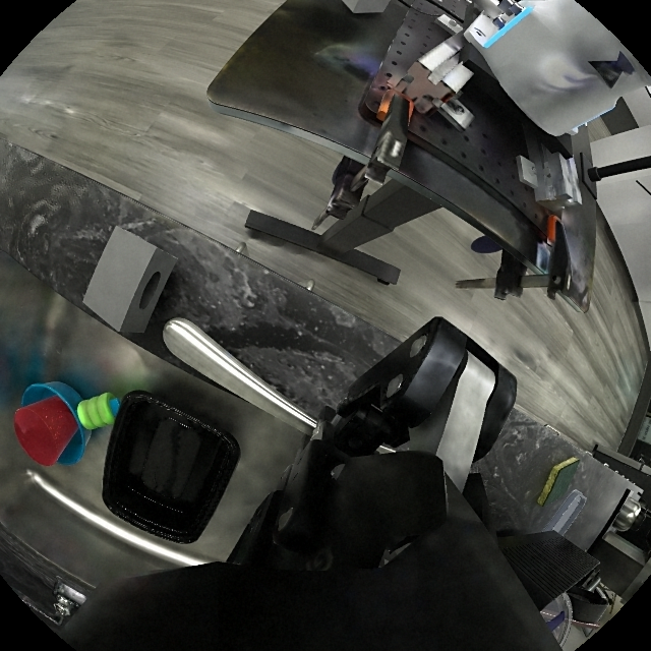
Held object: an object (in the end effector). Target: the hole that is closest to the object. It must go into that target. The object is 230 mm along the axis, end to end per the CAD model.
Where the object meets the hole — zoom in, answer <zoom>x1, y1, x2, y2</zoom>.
<zoom>70, 220, 260, 410</zoom>
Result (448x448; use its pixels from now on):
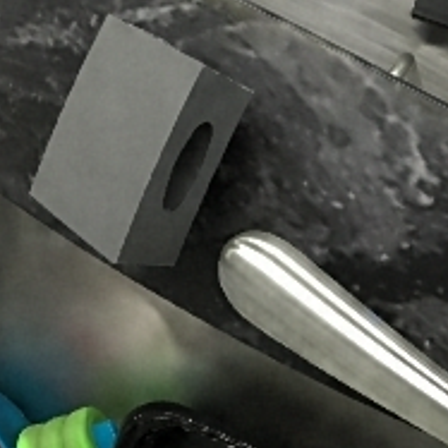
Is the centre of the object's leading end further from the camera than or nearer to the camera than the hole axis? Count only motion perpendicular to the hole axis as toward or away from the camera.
Further
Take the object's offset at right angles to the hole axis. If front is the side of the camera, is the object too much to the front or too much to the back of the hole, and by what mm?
Too much to the back, 11 mm.
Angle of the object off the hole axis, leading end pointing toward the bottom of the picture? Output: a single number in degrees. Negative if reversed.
-5
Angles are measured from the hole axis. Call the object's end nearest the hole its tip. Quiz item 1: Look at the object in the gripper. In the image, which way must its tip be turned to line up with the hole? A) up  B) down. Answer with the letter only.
B
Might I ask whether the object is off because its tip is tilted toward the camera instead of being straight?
Yes
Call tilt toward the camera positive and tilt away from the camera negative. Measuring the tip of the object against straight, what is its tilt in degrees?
+7°
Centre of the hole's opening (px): (187, 167)
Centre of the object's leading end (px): (224, 247)
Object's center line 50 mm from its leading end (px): (395, 374)
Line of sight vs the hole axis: 53°
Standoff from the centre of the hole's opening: 13 mm
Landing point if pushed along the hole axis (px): (186, 223)
